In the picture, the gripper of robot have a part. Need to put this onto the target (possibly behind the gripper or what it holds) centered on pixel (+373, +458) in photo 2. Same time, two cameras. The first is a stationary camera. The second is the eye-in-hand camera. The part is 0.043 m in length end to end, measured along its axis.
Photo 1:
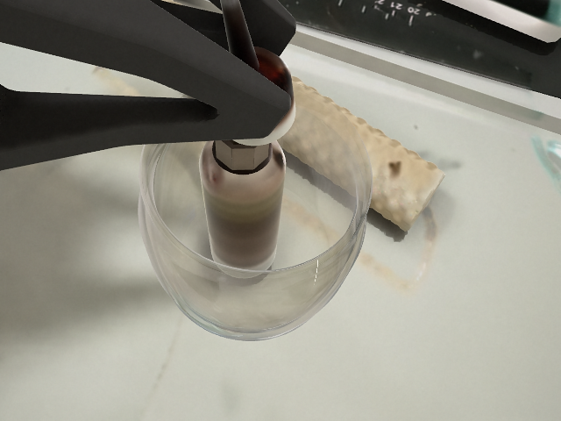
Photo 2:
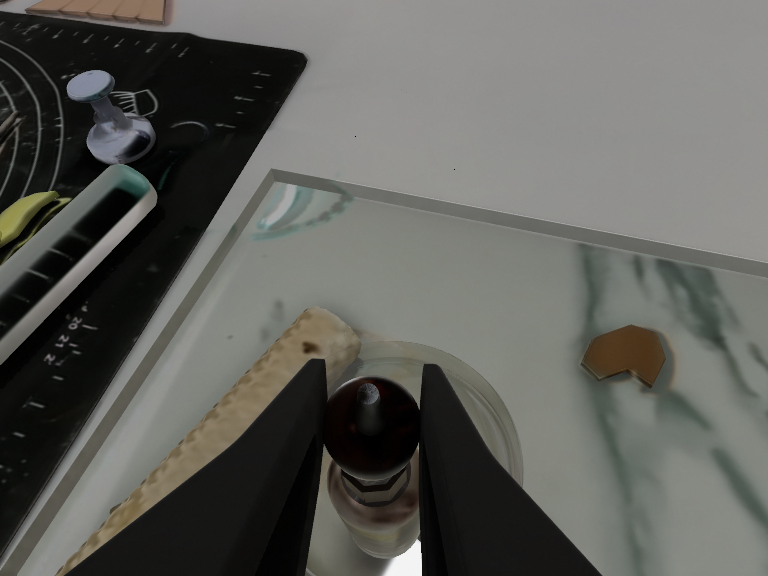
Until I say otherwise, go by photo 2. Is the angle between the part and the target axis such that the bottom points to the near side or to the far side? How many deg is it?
11° to the far side
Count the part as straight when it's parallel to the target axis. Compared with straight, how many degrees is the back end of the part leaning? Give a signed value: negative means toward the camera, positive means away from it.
-11°
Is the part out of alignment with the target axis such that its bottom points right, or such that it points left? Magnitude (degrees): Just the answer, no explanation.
1° left
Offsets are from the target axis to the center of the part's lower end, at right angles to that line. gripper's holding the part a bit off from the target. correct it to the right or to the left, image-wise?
to the left
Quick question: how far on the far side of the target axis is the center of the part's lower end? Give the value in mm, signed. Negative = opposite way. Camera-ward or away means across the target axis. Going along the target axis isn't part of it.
3.9
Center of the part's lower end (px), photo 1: [257, 115]
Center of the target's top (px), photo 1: [242, 126]
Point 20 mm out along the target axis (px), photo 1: [243, 74]
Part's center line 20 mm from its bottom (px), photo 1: [245, 64]
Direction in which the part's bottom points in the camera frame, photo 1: [0.11, 0.44, 0.89]
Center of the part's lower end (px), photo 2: [372, 433]
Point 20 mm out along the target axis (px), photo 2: [366, 429]
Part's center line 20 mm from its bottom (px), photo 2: [370, 418]
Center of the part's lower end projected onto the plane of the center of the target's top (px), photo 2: [373, 440]
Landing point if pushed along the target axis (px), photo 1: [257, 127]
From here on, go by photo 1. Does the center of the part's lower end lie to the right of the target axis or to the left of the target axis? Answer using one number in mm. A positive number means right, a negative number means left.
4.0
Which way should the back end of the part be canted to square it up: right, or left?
It should be canted right.
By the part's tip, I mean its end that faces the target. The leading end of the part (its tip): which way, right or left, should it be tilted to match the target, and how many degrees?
Left, 10°
